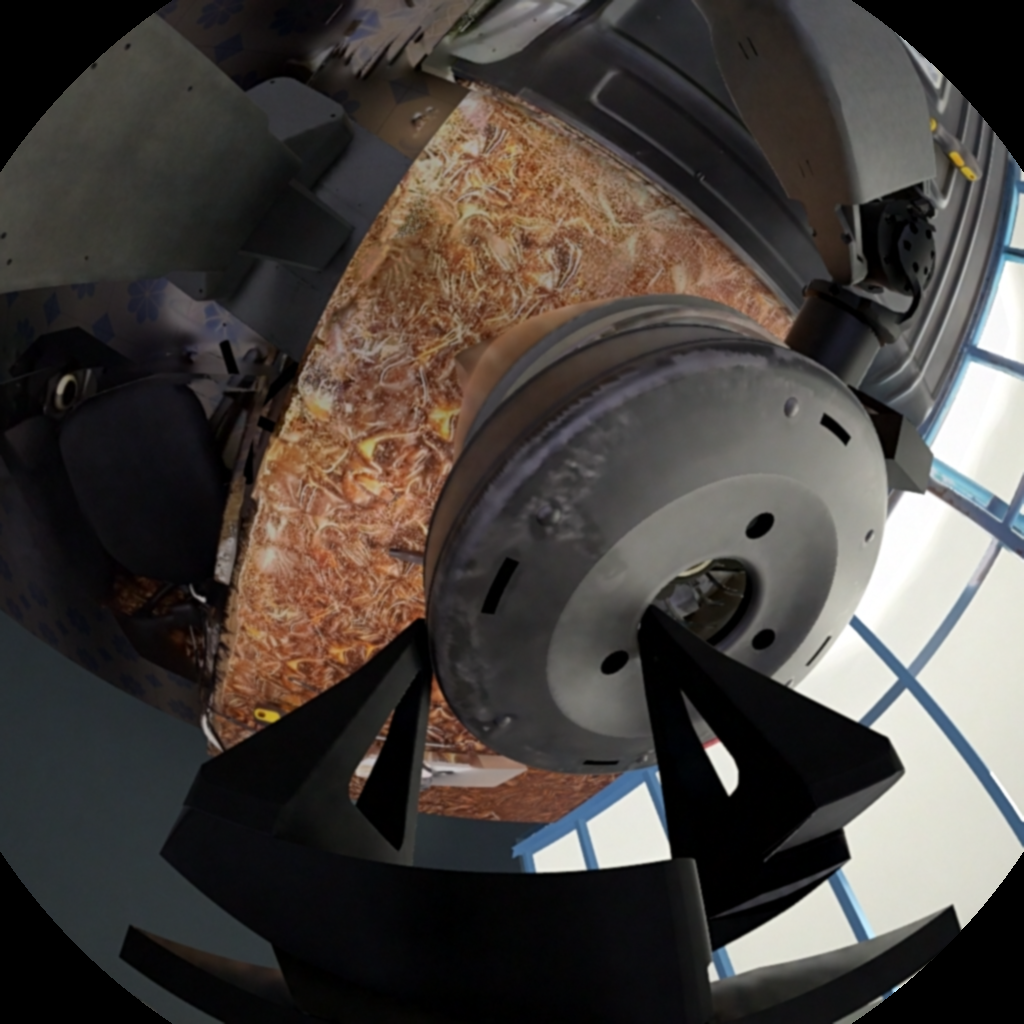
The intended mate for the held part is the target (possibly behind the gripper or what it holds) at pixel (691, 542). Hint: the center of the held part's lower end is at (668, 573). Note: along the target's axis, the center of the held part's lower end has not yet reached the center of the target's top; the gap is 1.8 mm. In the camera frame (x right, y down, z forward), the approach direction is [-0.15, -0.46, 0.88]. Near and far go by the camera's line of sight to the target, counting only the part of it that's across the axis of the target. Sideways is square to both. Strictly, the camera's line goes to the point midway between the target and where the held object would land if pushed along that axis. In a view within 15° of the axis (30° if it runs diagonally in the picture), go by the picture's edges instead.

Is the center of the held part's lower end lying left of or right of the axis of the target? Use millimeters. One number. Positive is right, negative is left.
-12.3
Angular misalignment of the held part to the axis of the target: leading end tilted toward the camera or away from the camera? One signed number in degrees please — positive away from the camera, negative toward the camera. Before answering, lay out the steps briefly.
Leading end at (668, 573)
30 mm back along its center line: (712, 634)
If it were straight, that would be at (713, 635)
The difference has a component of 1.2 px toward the camera
At about 1.93 px/mm, that's 1.2 / 1.93 = 0.6 mm
Its tail end leans asin(0.6 / 30) = 1° that way, so its leading end points away from the camera
So: 1
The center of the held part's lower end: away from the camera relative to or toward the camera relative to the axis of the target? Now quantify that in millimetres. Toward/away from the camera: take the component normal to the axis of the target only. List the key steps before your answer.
Leading end at (668, 573), target at (691, 542)
Gap along the axis ≈ 1.8 mm
Pushed straight on, it lands at (666, 570)
Its miss has a component of 4.0 px away from the camera
Scale that way ≈ 2.12 px/mm
Offset = 4.0 / 2.12 = 1.9 mm
So: 1.9 mm away
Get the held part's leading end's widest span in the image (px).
451
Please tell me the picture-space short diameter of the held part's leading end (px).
354
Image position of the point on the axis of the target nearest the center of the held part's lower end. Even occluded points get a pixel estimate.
(694, 545)
